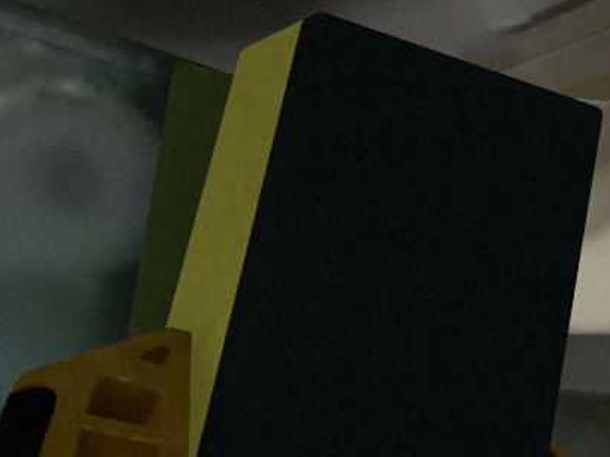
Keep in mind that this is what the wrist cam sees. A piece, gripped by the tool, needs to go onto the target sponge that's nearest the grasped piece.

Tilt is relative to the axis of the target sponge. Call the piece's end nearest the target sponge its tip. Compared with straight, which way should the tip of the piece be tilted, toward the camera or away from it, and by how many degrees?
Toward the camera, 10°
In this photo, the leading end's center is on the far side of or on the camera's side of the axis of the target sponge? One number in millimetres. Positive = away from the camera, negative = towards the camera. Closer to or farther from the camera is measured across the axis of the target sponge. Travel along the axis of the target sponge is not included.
-5
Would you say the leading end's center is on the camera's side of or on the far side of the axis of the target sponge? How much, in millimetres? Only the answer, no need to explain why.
Camera's side, 5 mm
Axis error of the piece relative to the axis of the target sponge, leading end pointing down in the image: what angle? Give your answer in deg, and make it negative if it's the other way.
1
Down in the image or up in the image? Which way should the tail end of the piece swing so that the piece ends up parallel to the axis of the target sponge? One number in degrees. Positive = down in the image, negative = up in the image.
1
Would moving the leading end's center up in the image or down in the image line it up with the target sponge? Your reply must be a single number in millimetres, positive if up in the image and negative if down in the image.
10
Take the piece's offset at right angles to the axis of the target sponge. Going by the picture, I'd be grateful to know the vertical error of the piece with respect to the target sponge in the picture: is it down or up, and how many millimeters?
Down, 10 mm
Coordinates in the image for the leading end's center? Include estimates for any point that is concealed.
(354, 283)
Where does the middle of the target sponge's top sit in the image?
(278, 255)
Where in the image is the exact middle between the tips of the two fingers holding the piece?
(348, 391)
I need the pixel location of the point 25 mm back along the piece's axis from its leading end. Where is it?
(408, 276)
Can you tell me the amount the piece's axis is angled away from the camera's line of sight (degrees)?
26°
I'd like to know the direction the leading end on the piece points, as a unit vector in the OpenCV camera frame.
[-0.45, 0.20, 0.87]
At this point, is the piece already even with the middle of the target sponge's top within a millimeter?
No
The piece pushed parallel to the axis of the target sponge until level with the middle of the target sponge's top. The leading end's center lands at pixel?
(265, 291)
